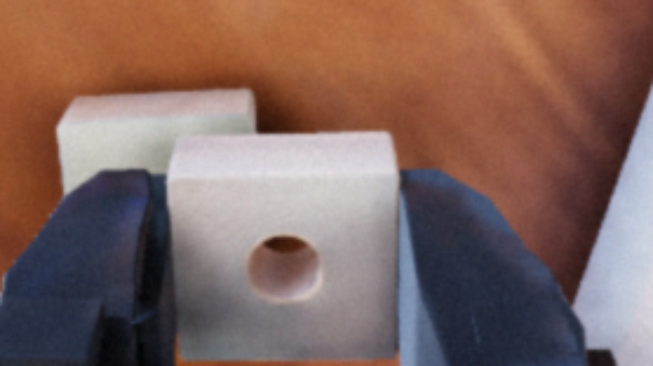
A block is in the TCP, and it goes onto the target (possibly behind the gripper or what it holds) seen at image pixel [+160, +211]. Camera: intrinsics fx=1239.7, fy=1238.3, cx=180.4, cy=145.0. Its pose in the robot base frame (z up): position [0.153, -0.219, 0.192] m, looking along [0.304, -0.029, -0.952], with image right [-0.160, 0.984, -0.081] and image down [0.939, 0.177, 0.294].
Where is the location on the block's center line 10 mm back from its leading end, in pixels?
(285,255)

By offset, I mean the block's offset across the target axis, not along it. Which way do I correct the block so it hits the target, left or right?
left

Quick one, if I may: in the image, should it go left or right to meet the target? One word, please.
left

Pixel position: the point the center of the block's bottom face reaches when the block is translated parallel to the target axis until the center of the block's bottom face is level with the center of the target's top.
(285,216)

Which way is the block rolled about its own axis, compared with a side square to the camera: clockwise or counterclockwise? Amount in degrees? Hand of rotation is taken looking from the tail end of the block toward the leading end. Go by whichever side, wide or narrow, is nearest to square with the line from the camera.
counterclockwise, 2 degrees

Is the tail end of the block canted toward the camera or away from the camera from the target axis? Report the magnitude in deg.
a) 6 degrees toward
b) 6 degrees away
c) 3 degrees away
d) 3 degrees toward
b

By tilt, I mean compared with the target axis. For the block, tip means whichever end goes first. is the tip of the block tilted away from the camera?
no

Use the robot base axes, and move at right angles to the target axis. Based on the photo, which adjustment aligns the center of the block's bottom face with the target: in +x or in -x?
+x

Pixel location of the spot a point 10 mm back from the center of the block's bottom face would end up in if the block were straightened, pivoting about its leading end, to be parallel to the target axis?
(285,249)

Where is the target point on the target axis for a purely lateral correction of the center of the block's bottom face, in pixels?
(158,219)

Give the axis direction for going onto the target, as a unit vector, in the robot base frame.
[0.00, 0.00, -1.00]

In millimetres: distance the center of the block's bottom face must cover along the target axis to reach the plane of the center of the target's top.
3.4 mm

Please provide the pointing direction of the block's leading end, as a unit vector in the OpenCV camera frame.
[0.08, -0.39, 0.92]

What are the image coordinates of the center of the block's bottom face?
(285,224)

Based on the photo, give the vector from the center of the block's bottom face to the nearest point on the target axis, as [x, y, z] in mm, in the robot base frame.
[2.9, -18.8, 0.0]

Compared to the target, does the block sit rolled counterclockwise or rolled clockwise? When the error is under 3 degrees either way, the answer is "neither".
neither
